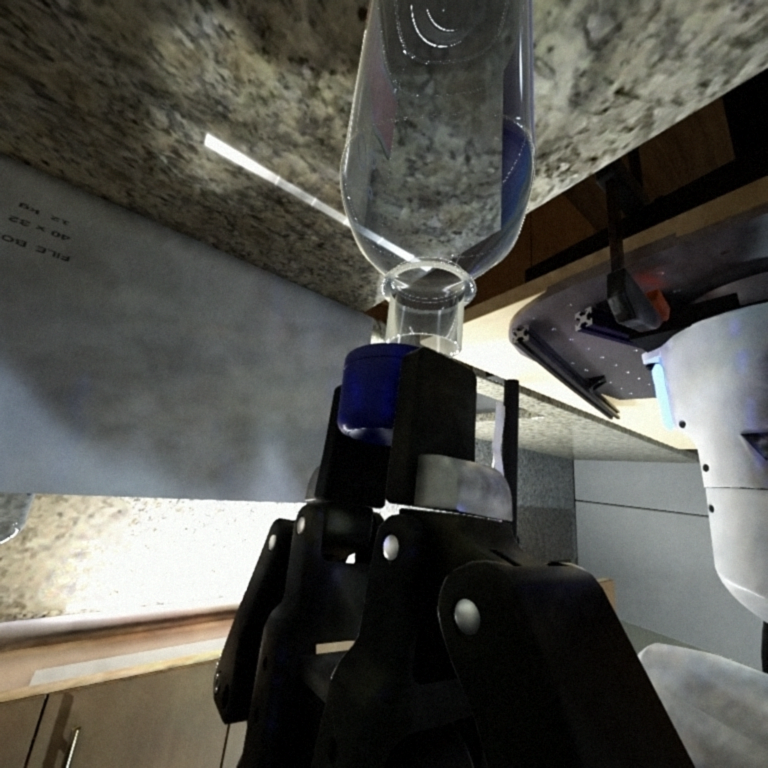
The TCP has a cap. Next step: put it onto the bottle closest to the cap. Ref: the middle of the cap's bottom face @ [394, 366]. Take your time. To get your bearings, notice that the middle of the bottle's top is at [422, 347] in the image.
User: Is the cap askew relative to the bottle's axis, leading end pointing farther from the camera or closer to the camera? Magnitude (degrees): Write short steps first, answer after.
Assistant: If it were straight, the cap would be seen about 72° from end-on
It's seen about 66° from end-on
Its tail end leans 72 - 66 = 6° closer to the camera, so its leading end points farther from the camera
=> Farther, 6°
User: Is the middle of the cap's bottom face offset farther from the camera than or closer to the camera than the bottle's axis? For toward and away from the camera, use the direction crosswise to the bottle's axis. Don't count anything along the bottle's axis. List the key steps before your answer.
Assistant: Leading end at [394, 366], bottle at [422, 347]
Gap along the axis ≈ 9.2 mm
Pushed straight on, it lands at [397, 338]
Its miss has a component of 7.5 px closer to the camera
Scale that way ≈ 1.19 px/mm
Offset = 7.5 / 1.19 = 6.3 mm
=> Closer
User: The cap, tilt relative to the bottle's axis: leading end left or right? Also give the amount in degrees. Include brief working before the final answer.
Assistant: Leading end at [394, 366]
20 mm back along its center line: [389, 430]
If it were straight, that would be at [388, 431]
The difference has a component of 1.4 px right
At about 3.48 px/mm, that's 1.4 / 3.48 = 0.4 mm
Its tail end leans asin(0.4 / 20) = 1° that way, so its leading end points left
=> Left, 1°
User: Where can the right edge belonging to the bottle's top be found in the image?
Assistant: [461, 351]
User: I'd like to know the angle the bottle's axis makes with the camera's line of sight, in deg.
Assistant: 68°
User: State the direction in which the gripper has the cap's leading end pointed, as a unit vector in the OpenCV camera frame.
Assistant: [0.09, -0.93, 0.36]
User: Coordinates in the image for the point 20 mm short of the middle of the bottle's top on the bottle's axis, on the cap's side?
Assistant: [418, 407]
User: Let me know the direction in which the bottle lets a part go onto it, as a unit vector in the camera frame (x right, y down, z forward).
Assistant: [0.10, -0.96, 0.26]
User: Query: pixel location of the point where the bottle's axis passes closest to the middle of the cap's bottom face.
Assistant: [420, 374]
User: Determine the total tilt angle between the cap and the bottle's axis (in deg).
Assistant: 6°
